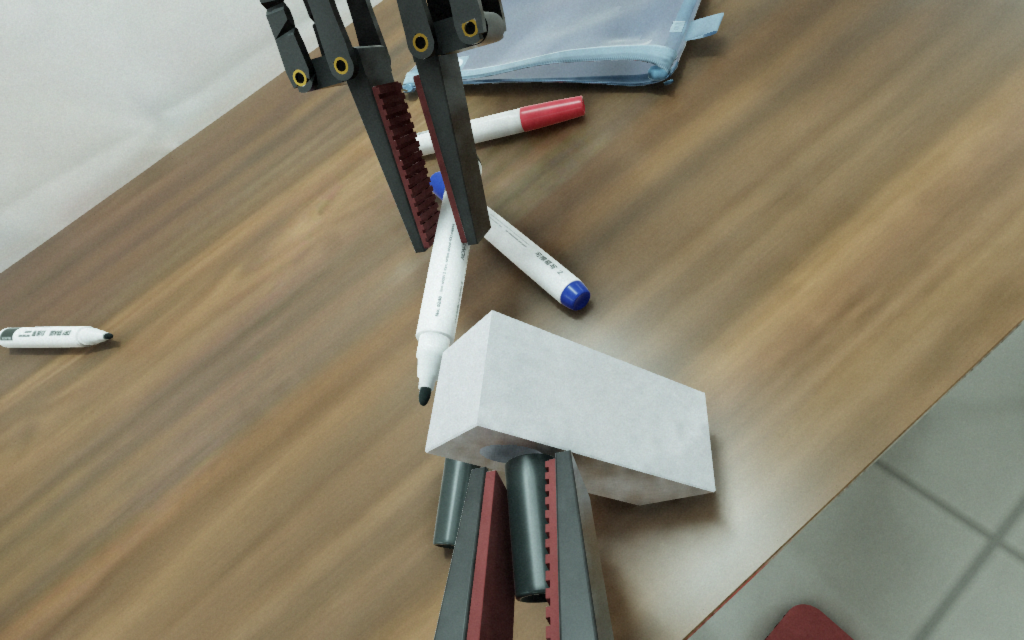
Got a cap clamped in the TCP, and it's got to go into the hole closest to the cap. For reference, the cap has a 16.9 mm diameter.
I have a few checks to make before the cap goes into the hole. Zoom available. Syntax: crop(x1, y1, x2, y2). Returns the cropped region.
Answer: crop(410, 380, 640, 610)
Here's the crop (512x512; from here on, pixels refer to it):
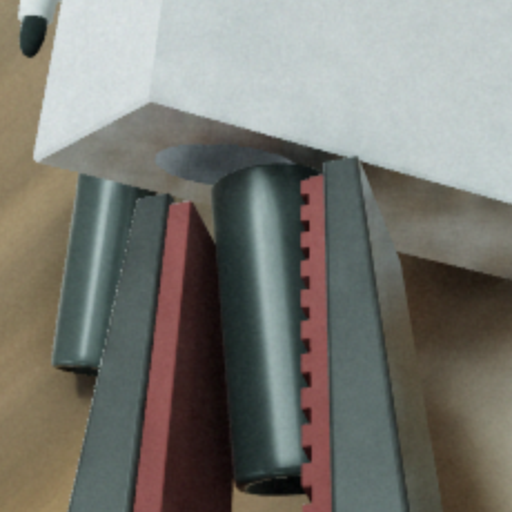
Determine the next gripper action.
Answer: Swing the cap's rear end 9° left and 7° away from the camera, pivoting on its leading end. Shift the cap 6.2 mm left. Then push it straight in.
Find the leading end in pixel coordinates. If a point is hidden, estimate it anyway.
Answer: (269, 186)
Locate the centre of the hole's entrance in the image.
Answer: (227, 167)
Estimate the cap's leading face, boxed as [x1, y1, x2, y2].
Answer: [210, 162, 328, 209]
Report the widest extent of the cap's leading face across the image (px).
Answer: 119 px
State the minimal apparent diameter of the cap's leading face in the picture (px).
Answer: 46 px
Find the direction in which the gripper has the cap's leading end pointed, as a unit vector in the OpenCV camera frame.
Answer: [-0.06, -0.79, 0.61]
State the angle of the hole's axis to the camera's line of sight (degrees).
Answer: 74°
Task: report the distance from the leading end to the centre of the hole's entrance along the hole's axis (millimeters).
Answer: 2.4 mm
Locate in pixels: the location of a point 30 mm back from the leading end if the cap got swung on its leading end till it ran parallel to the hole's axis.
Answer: (252, 420)
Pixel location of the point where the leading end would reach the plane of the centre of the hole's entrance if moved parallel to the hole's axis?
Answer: (270, 170)
